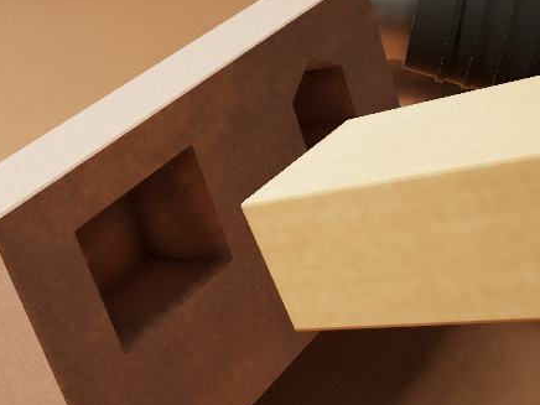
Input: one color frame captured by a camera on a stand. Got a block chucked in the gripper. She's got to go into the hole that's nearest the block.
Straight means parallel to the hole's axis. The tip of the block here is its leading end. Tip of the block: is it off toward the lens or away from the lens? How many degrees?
Away from the lens, 4.0°

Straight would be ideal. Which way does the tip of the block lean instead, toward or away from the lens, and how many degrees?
Away from the lens, 4.0°

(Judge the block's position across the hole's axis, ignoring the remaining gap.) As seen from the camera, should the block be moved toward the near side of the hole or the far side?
far

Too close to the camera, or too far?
Too close.

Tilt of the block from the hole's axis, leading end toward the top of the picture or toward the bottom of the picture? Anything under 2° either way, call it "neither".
down

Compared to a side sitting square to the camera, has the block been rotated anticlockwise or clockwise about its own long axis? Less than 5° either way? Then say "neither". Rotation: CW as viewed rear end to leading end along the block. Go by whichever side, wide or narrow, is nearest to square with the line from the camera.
anticlockwise

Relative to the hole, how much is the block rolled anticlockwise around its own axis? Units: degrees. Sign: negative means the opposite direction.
-1.2

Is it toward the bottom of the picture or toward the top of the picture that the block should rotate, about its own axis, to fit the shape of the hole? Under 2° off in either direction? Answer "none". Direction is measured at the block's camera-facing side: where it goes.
none
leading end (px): [321, 221]
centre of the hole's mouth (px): [159, 246]
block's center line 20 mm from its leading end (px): [410, 208]
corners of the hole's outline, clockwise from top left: [73, 231], [191, 144], [233, 258], [125, 356]
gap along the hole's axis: 48.1 mm
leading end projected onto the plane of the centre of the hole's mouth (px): [143, 224]
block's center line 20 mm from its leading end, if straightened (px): [415, 219]
